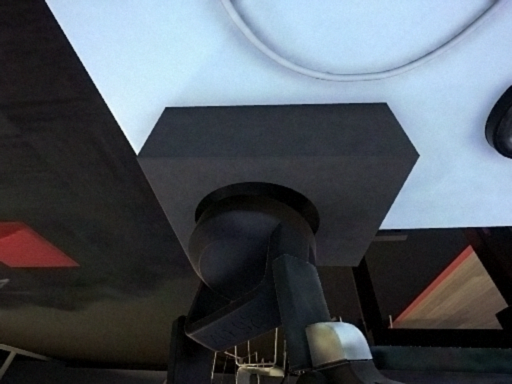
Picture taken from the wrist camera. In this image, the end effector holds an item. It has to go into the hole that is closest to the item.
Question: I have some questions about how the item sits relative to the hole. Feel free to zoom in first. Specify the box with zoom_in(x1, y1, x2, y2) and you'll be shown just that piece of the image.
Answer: zoom_in(140, 70, 440, 370)
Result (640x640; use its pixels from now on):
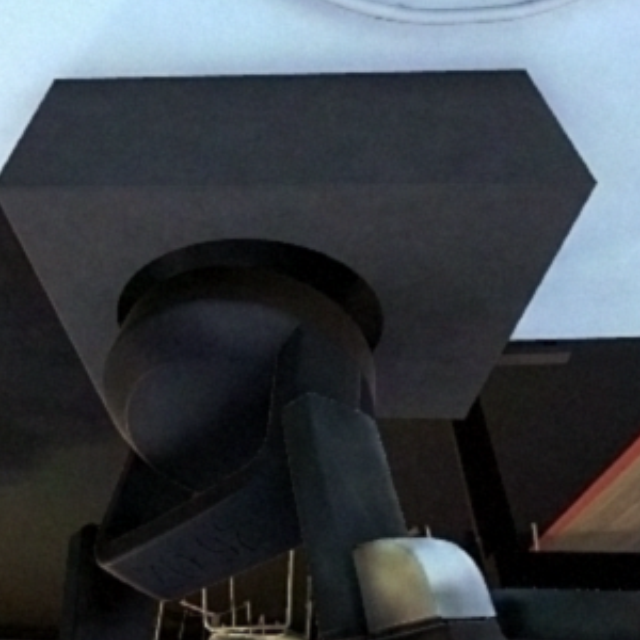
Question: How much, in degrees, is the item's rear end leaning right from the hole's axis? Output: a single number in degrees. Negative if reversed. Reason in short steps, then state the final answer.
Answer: Leading end at (243, 370)
50 mm back along its center line: (205, 532)
If it were straight, that would be at (232, 558)
The difference has a component of 27.2 px left
At about 4.41 px/mm, that's 27.2 / 4.41 = 6.2 mm
Its rear end leans asin(6.2 / 50) = 7° that way, so its leading end points right
=> -7
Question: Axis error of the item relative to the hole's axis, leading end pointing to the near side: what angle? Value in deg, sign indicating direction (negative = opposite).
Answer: -14
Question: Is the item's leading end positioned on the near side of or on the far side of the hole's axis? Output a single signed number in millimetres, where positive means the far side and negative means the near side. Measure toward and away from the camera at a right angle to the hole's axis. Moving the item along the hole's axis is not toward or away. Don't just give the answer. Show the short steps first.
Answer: Leading end at (243, 370), hole at (249, 331)
Gap along the axis ≈ 10.2 mm
Pushed straight in, it lands at (245, 341)
Its miss has a component of 11.0 px to the far side
Scale that way ≈ 1.85 px/mm
Offset = 11.0 / 1.85 = 5.9 mm
=> 5.9
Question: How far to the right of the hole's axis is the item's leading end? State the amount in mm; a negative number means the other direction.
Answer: -1.0
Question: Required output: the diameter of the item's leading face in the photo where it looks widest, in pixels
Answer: 257
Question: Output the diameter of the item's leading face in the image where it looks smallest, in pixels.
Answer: 184
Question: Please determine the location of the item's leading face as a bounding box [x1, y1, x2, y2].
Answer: [121, 264, 374, 453]
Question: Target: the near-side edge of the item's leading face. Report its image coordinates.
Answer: (253, 265)
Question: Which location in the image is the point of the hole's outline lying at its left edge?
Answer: (118, 323)
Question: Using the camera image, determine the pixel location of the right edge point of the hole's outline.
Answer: (380, 338)
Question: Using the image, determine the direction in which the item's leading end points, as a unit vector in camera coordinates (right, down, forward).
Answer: [0.16, -0.54, 0.83]
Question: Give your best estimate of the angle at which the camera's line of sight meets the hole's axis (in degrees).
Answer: 55
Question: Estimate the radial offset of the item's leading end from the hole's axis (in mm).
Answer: 6.0
